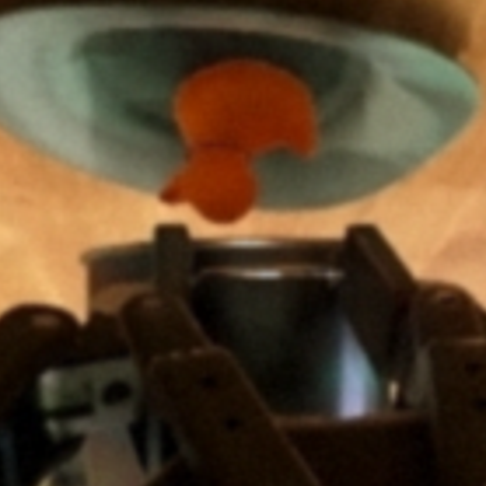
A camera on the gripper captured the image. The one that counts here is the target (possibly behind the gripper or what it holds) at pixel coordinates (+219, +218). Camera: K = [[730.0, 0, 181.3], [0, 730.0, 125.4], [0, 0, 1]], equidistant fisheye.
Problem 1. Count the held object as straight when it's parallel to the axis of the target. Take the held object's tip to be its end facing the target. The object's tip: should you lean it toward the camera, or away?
away

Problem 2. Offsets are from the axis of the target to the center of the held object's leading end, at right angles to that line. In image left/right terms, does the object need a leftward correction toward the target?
Yes

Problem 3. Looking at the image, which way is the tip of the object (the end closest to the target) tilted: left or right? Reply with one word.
left

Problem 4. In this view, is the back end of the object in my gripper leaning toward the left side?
No
